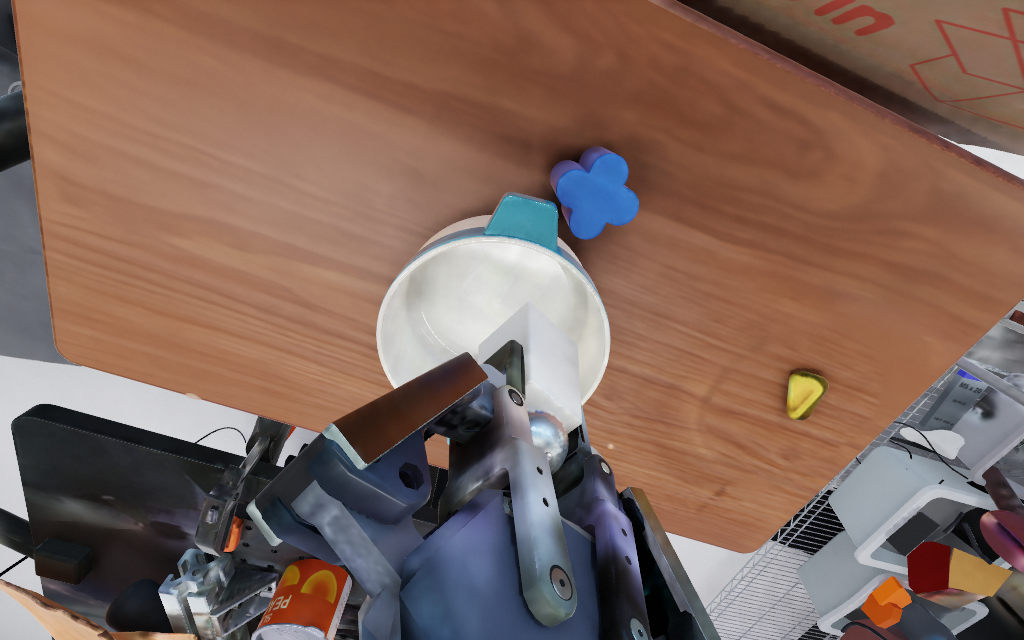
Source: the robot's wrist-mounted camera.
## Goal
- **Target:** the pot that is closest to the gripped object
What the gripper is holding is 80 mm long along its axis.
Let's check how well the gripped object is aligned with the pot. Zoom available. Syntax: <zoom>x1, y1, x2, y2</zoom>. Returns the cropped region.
<zoom>410, 160, 890, 640</zoom>
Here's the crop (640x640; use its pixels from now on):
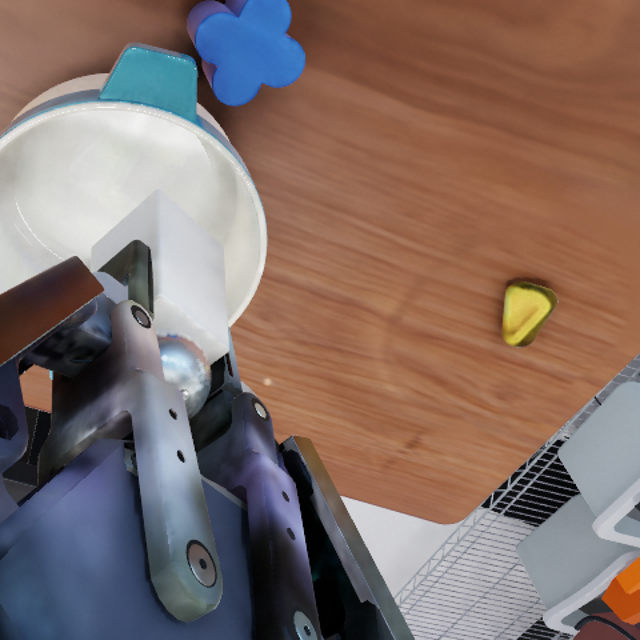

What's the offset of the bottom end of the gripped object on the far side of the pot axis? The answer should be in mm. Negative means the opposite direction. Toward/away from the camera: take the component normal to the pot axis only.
-11.4

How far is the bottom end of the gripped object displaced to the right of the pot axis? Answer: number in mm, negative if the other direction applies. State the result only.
17.6

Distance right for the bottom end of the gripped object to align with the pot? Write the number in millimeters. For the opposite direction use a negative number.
-17.6

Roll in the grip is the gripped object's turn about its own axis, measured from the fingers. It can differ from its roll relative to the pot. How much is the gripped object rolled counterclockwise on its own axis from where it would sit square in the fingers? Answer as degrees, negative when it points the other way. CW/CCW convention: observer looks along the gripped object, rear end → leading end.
-0.7

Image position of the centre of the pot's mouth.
(111, 254)

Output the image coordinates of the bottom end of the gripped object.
(157, 247)

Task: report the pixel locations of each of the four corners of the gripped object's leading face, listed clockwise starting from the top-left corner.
(89, 247), (158, 185), (225, 247), (156, 302)

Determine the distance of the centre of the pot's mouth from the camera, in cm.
23.0 cm

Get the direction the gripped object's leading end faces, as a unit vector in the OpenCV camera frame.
[0.01, -0.46, 0.89]

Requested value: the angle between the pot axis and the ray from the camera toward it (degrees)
32.2

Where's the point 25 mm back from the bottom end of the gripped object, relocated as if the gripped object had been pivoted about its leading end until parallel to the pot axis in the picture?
(158, 286)

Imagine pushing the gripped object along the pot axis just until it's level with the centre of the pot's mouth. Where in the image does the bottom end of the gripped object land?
(156, 230)
